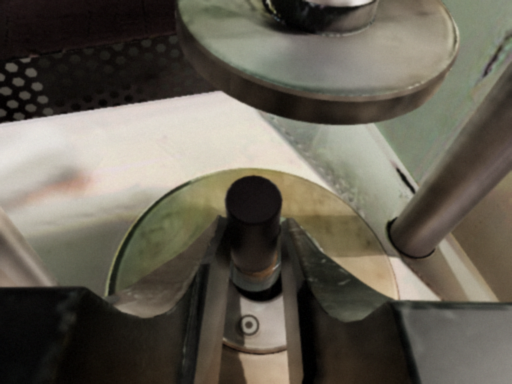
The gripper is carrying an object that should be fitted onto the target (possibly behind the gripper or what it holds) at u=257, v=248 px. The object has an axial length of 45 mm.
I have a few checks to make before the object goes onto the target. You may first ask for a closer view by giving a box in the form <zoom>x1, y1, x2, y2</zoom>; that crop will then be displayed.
<zoom>140, 120, 350, 330</zoom>
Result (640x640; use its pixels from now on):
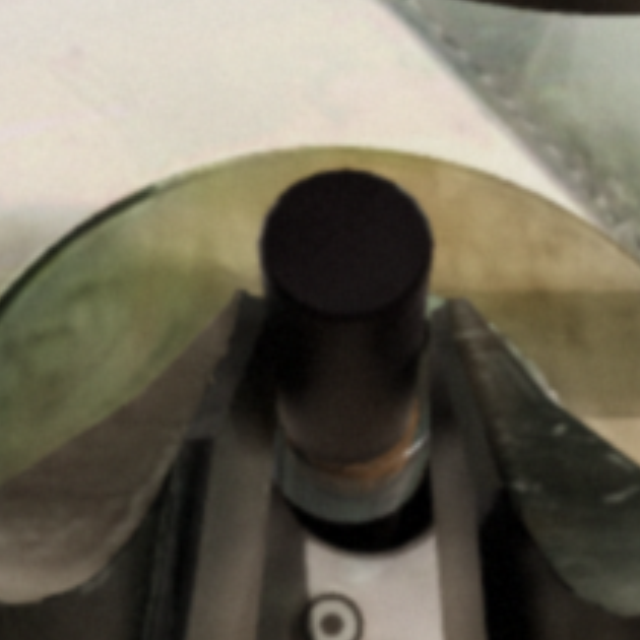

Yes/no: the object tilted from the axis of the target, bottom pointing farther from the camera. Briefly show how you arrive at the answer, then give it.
If it were straight, the object would be seen about 28° from end-on
It's seen about 21° from end-on
Its back end leans 28 - 21 = 7° closer to the camera, so its bottom points farther from the camera
So: Yes

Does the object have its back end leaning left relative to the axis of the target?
Yes

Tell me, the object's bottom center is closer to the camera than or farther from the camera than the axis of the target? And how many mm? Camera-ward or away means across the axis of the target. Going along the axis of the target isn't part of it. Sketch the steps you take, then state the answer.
Bottom at x=346, y=402, target at x=357, y=392
Gap along the axis ≈ 5.5 mm
Pushed straight on, it lands at x=343, y=420
Its miss has a component of 29.8 px closer to the camera
Scale that way ≈ 6.51 px/mm
Offset = 29.8 / 6.51 = 4.6 mm
So: 4.6 mm closer
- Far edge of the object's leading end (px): x=358, y=340
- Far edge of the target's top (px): x=371, y=319
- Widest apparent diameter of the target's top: 174 px
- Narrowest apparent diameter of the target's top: 153 px
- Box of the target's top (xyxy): [271, 318, 442, 473]
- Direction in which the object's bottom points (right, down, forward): [0.00, 0.50, 0.87]
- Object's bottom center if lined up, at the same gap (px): x=360, y=373
